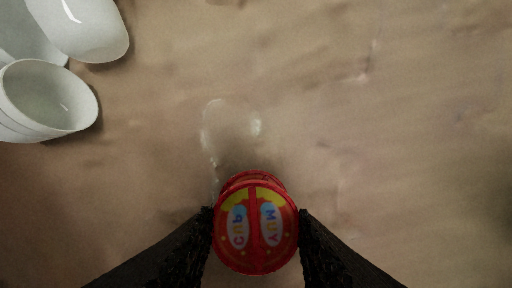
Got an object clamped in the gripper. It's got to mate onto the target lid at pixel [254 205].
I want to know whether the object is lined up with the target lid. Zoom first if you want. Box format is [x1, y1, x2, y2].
[180, 128, 340, 288]
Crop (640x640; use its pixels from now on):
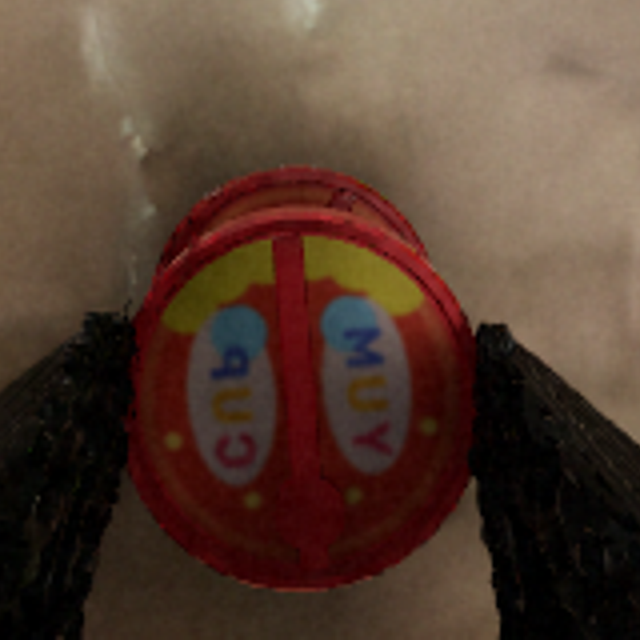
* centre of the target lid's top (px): [297, 311]
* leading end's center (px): [300, 382]
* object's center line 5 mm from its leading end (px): [300, 398]
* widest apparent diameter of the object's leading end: 358 px
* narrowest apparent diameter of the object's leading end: 349 px
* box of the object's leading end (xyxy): [125, 206, 476, 562]
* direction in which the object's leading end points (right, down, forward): [0.00, 0.04, 1.00]
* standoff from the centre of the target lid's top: 23.0 mm
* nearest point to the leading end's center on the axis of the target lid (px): [296, 364]
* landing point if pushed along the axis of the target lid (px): [300, 325]
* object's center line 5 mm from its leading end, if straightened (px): [300, 398]

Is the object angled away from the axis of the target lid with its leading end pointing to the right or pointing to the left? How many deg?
0°

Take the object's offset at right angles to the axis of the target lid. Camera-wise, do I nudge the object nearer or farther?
nearer
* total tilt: 1°
